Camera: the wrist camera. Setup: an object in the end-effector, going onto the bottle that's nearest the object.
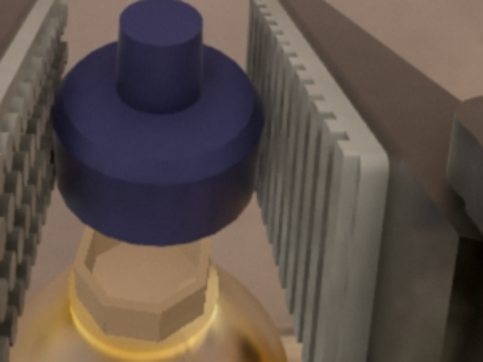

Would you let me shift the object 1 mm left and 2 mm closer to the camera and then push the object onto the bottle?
No. That move goes the wrong way. Shift the object 1 mm left and 2 mm farther from the camera. Then slide it straight on.
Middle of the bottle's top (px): (144, 253)
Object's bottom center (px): (156, 165)
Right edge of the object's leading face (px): (256, 167)
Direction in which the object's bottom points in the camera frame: [-0.03, 0.79, 0.61]
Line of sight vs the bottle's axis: 38°
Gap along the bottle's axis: 20 mm
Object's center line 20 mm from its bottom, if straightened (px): (158, 36)
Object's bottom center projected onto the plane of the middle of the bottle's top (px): (154, 263)
